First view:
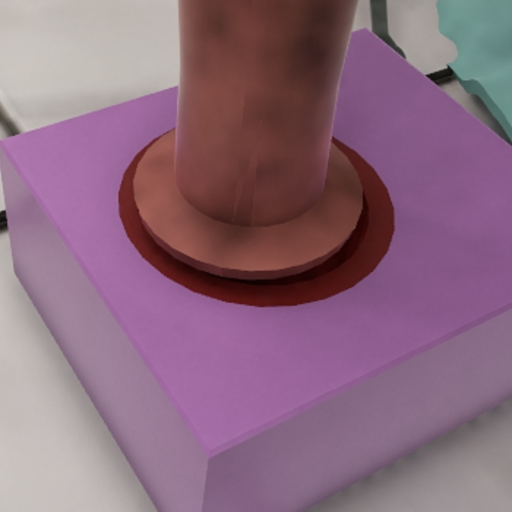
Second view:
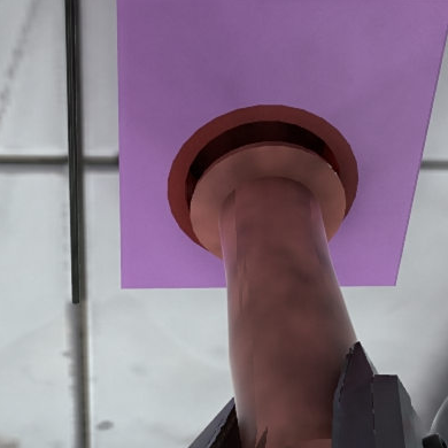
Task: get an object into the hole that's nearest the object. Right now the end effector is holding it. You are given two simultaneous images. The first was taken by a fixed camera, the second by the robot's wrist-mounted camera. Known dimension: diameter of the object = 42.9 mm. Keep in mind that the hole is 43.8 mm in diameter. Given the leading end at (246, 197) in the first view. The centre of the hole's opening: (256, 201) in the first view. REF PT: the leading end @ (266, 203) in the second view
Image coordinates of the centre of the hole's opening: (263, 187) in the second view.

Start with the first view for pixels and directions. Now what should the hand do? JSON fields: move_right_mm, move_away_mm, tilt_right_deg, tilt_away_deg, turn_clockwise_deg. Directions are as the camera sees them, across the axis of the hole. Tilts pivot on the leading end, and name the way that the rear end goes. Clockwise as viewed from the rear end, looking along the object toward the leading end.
{"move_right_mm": 1.9, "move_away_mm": 2.7, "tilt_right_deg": 1, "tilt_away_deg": 0, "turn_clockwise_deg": 0}
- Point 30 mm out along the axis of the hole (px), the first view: (275, 73)
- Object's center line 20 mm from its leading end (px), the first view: (255, 113)
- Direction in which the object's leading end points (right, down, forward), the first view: [-0.03, 0.67, 0.74]
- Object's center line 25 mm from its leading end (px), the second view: (277, 265)
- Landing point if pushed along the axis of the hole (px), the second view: (265, 197)
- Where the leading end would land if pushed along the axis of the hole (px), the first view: (245, 209)

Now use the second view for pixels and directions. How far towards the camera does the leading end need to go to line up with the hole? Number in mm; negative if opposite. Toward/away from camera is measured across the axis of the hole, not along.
3.3

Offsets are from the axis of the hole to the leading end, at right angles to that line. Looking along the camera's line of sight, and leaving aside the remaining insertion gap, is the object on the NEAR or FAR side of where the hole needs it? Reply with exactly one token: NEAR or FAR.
FAR
